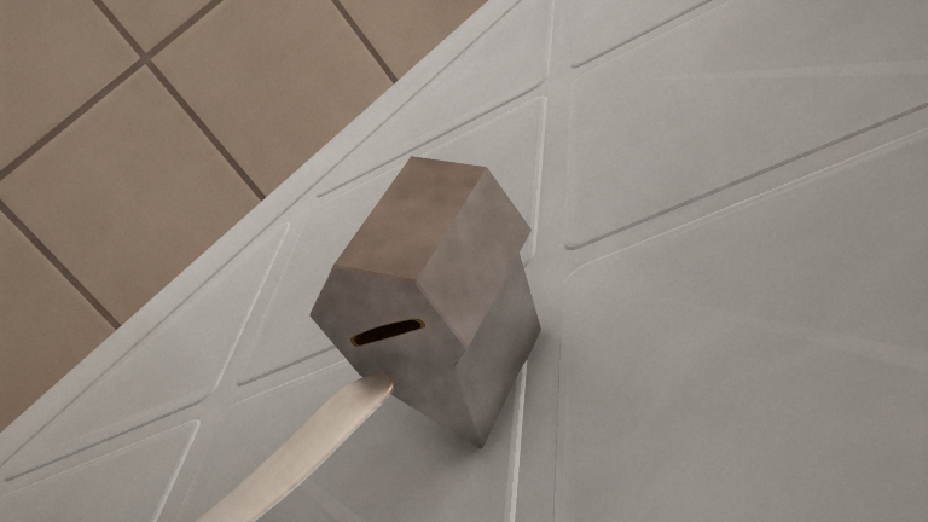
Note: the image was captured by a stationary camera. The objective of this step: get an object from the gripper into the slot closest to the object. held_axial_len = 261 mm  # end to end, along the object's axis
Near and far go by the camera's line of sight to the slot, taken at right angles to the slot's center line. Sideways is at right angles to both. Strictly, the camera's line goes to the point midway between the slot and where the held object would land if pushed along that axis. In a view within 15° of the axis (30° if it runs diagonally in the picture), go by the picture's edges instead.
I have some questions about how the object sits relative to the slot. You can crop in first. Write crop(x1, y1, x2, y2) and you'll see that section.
crop(220, 172, 570, 522)
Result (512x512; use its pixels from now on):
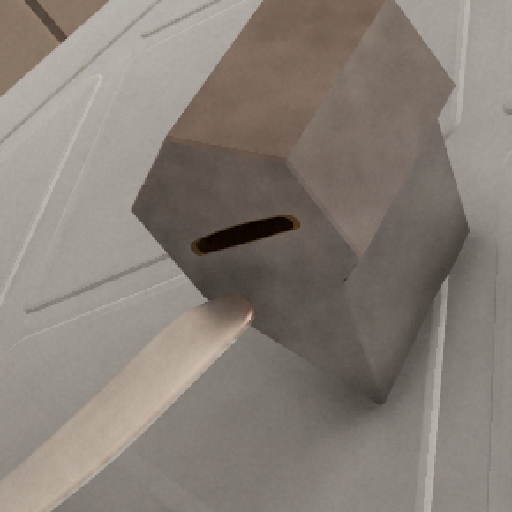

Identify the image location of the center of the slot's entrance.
[242, 234]

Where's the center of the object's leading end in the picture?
[239, 297]

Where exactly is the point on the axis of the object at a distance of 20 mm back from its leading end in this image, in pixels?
[128, 399]

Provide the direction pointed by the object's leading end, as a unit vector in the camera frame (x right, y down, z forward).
[0.62, -0.55, 0.56]

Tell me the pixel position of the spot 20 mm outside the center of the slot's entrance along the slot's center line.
[171, 346]

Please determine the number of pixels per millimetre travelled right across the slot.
7.8

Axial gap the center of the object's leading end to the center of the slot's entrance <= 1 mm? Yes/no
No

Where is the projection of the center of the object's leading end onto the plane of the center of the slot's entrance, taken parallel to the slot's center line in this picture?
[264, 255]

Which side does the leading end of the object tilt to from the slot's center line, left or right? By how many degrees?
14 degrees right

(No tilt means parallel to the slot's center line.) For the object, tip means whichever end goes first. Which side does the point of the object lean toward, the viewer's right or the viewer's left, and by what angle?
The viewer's right, 14°

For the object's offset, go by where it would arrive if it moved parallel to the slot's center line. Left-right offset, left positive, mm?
-3.9 mm

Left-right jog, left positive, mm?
3.9 mm

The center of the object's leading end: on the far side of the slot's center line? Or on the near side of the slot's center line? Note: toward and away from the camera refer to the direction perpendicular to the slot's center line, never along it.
Far side

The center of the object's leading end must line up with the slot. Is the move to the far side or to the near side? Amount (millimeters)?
1.4 mm to the near side

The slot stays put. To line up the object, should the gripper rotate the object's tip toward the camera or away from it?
Rotate the tip 8° away from the camera.

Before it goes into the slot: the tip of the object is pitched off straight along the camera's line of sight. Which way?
Toward the lens
